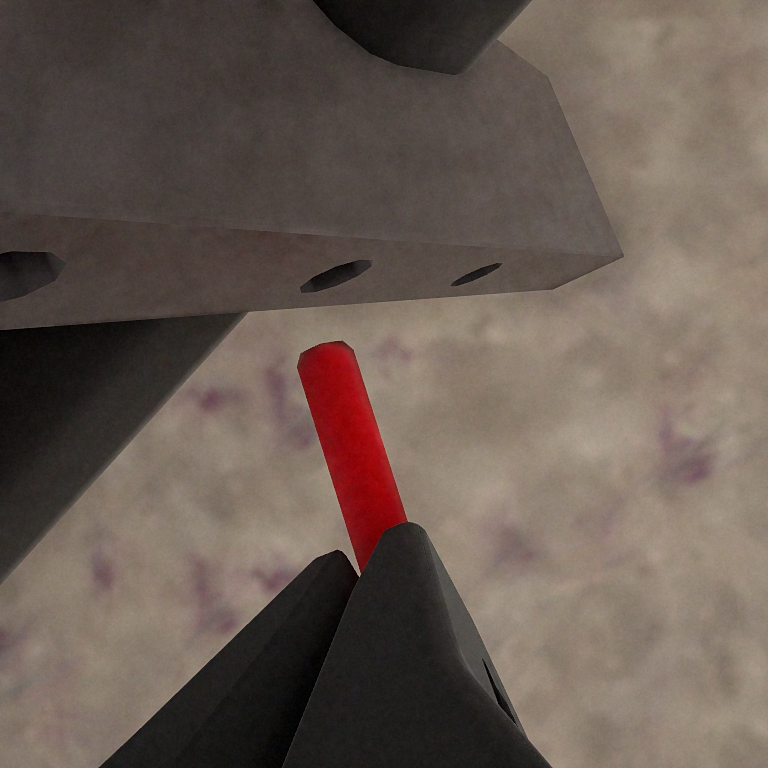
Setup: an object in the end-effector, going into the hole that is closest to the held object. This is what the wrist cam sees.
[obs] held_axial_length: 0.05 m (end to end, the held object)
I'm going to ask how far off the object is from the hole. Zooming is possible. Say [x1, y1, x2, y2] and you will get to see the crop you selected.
[60, 130, 490, 560]
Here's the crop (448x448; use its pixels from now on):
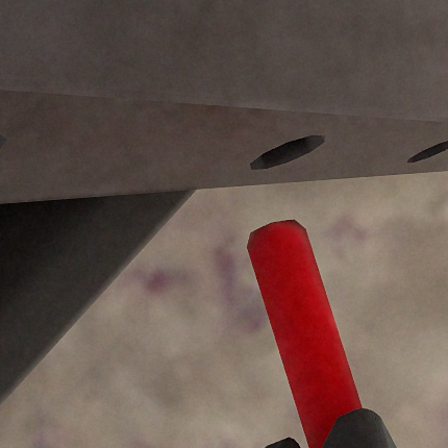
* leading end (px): (271, 222)
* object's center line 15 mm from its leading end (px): (317, 368)
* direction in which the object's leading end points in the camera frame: [-0.30, -0.95, 0.07]
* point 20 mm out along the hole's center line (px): (354, 321)
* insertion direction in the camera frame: [-0.37, -0.93, 0.07]
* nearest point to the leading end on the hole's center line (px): (314, 218)
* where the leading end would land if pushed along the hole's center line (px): (242, 148)
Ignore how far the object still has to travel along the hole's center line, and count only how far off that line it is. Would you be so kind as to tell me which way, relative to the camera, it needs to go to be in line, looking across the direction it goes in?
Away from the camera
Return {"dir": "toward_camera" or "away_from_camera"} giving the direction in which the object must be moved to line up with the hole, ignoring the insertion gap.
{"dir": "away_from_camera"}
